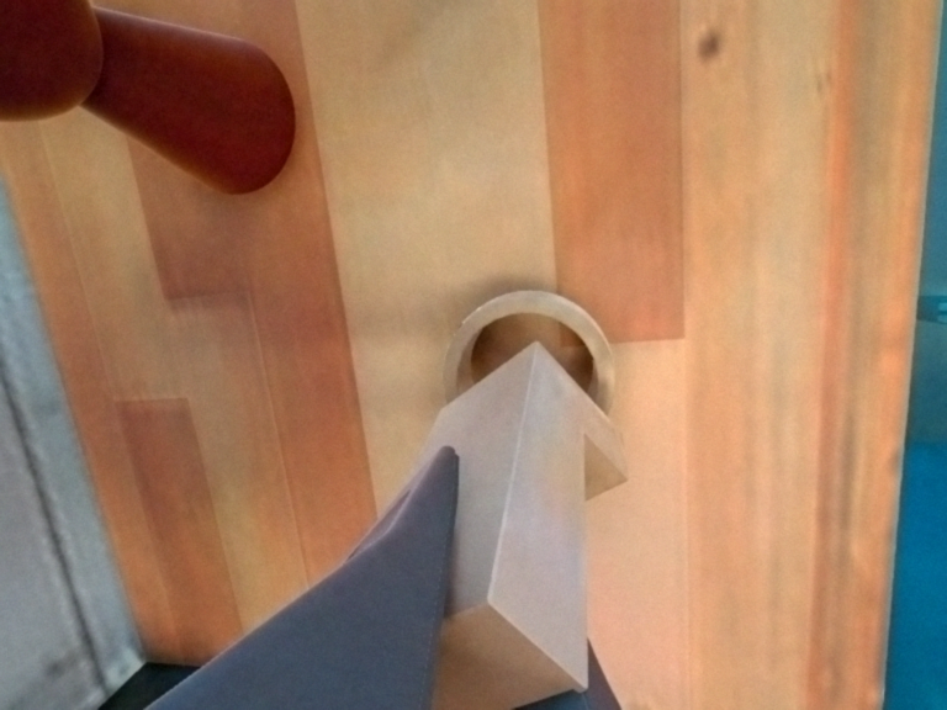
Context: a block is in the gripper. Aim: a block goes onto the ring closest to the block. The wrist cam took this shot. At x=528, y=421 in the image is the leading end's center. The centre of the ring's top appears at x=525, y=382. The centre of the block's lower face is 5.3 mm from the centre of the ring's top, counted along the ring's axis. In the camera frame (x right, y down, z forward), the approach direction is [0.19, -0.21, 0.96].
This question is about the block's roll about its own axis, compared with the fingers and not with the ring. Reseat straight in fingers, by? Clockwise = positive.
-7°

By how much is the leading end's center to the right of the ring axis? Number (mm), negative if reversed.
2.6

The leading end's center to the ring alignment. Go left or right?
left

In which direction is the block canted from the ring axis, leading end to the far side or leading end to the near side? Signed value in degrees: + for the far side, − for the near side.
-15

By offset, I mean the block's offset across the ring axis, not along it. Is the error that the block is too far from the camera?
Yes
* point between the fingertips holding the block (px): x=471, y=507
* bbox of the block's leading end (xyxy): [439, 338, 623, 489]
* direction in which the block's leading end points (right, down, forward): [0.21, -0.45, 0.87]
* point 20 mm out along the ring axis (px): x=517, y=410
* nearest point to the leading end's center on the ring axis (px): x=523, y=389
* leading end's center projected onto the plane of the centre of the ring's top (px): x=529, y=413
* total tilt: 15°
